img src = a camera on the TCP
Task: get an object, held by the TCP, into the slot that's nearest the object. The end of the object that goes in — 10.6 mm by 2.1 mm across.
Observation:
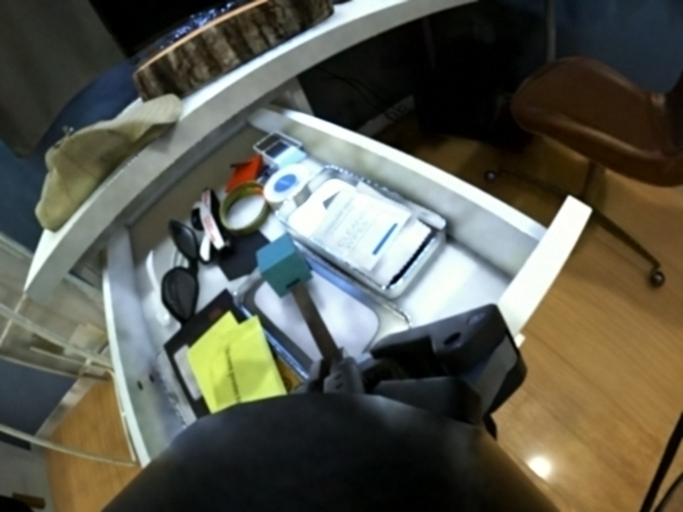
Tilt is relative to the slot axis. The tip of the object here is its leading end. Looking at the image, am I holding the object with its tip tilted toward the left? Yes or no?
Yes
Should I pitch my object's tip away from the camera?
Yes.
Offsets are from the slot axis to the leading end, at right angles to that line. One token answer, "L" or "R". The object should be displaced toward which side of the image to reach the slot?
L
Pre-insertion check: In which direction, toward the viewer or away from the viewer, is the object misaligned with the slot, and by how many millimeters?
Toward the viewer, 3.2 mm
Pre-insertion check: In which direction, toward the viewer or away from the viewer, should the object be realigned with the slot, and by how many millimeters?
Away from the viewer, 3.2 mm
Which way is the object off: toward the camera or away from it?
Toward the camera, 3.2 mm.
